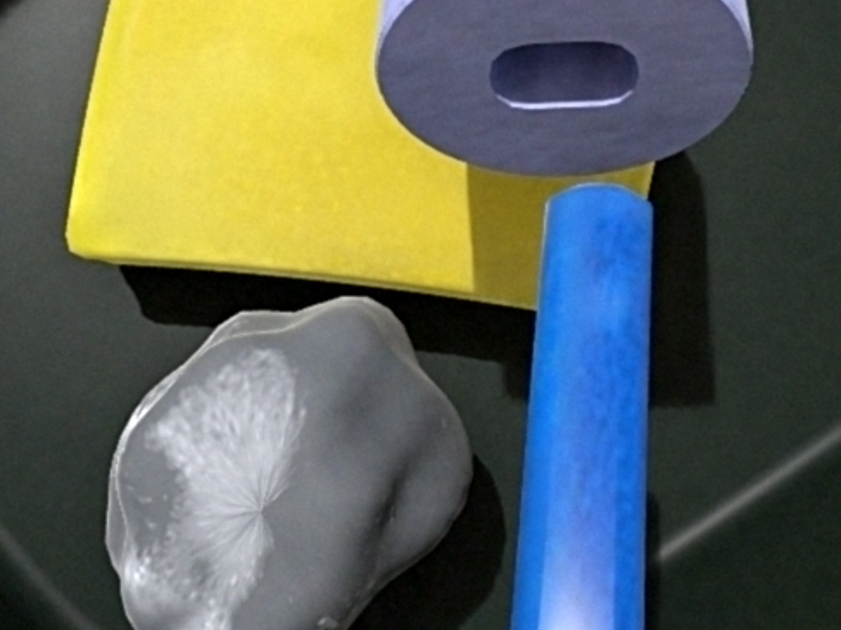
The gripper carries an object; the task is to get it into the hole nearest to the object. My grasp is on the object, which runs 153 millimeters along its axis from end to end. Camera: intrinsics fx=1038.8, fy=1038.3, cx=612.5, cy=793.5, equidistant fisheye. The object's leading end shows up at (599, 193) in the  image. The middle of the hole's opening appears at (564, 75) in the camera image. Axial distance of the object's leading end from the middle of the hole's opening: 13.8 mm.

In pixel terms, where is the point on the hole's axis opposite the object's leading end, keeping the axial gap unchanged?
(567, 191)
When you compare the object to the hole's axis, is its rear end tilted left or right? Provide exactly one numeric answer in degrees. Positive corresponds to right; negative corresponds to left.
-4
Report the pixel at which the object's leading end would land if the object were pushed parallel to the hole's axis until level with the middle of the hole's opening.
(594, 78)
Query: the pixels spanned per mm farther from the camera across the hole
6.9
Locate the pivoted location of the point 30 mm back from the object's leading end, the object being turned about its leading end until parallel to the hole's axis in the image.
(613, 519)
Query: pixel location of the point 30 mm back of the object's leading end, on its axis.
(583, 526)
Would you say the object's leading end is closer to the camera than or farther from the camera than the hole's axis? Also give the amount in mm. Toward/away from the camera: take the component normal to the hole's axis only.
Farther, 0.5 mm
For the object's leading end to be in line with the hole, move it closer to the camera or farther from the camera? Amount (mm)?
Closer, 0.5 mm
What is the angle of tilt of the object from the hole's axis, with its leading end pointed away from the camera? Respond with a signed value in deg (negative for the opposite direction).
-4
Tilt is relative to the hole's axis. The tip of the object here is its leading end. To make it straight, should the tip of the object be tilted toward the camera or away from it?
The tip should be tilted 4° away from the camera.
